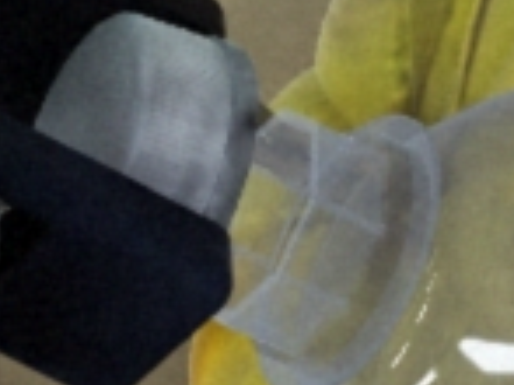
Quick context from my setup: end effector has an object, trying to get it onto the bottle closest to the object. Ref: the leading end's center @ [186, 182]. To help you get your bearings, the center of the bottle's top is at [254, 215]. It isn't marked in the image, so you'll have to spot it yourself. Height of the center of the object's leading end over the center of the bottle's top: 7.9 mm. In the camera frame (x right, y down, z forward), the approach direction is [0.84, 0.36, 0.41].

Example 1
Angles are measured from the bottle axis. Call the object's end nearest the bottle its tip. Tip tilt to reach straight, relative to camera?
2° away from the camera.

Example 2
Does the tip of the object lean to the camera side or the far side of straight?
It leans to the camera side, by 2°.

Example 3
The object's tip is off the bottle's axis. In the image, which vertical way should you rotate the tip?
Down

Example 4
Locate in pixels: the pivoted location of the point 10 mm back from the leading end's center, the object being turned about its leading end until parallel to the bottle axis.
[102, 144]

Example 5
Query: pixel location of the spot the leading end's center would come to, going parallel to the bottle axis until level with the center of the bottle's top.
[252, 212]

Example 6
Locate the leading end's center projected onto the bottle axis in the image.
[188, 185]
